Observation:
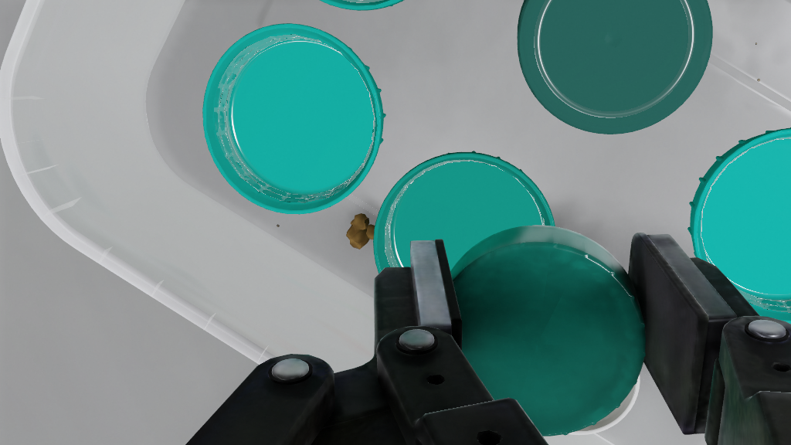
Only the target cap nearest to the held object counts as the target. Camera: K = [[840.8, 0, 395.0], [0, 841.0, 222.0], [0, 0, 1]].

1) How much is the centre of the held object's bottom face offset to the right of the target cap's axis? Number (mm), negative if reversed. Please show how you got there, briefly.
Leading end at (537, 323), target cap at (462, 244)
Gap along the axis ≈ 13.7 mm
Pushed straight on, it lands at (537, 304)
Its miss has a component of 76.1 px to the right
Scale that way ≈ 4.58 px/mm
Offset = 76.1 / 4.58 = 16.6 mm
Answer: +16.6

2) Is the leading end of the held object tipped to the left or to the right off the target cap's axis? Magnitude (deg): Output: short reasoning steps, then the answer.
Leading end at (537, 323)
10 mm back along its center line: (537, 342)
If it were straight, that would be at (537, 338)
The difference has a component of 0.2 px to the right
At about 5.27 px/mm, that's 0.2 / 5.27 = 0.0 mm
Its tail end leans asin(0.0 / 10) = 0° that way
Answer: 0 degrees

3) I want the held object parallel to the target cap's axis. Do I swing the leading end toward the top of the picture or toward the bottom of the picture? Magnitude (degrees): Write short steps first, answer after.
Leading end at (537, 323)
10 mm back along its center line: (537, 342)
If it were straight, that would be at (537, 338)
The difference has a component of 4.2 px toward the bottom of the picture
At about 4.96 px/mm, that's 4.2 / 4.96 = 0.8 mm
Its tail end leans asin(0.8 / 10) = 5° that way, so its leading end points toward the top of the picture
Answer: 5 degrees down

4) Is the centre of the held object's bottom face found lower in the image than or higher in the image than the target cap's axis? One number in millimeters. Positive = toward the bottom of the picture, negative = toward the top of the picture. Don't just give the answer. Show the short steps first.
Leading end at (537, 323), target cap at (462, 244)
Gap along the axis ≈ 13.7 mm
Pushed straight on, it lands at (537, 304)
Its miss has a component of 56.7 px toward the bottom of the picture
Scale that way ≈ 4.41 px/mm
Offset = 56.7 / 4.41 = 12.9 mm
Answer: +12.9

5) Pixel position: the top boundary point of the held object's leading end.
(540, 224)

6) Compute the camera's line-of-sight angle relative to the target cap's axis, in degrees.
13

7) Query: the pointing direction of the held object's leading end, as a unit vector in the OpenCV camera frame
[0.16, -0.27, 0.95]

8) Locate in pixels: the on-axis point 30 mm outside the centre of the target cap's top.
(448, 278)

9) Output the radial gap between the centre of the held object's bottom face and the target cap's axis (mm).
21.0
